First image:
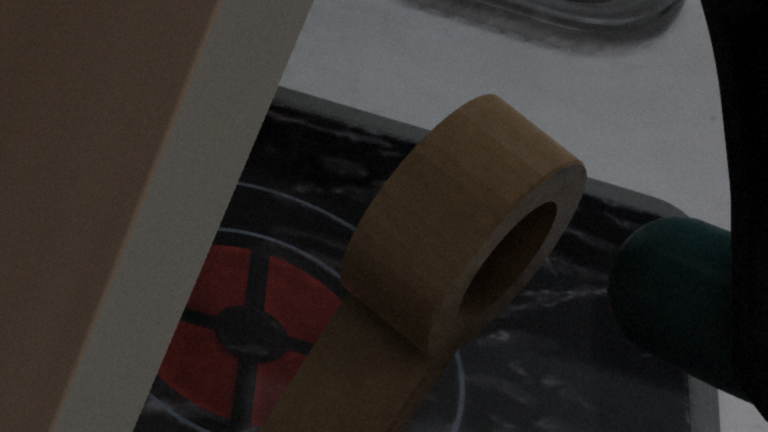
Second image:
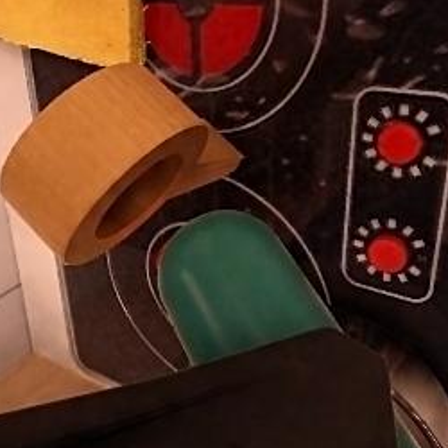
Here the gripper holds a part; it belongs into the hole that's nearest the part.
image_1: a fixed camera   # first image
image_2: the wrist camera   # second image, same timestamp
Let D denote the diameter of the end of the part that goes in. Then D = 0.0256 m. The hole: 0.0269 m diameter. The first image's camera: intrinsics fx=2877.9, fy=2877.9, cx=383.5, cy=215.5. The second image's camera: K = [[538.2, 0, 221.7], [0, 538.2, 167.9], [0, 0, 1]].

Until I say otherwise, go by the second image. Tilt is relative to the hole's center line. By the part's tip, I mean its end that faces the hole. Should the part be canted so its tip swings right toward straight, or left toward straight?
Left

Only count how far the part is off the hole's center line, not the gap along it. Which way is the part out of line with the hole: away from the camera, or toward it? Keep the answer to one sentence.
It is out of line toward the camera.

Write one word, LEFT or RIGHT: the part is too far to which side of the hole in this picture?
RIGHT

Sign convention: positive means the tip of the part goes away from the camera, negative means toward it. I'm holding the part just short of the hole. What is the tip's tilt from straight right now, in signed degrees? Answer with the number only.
13
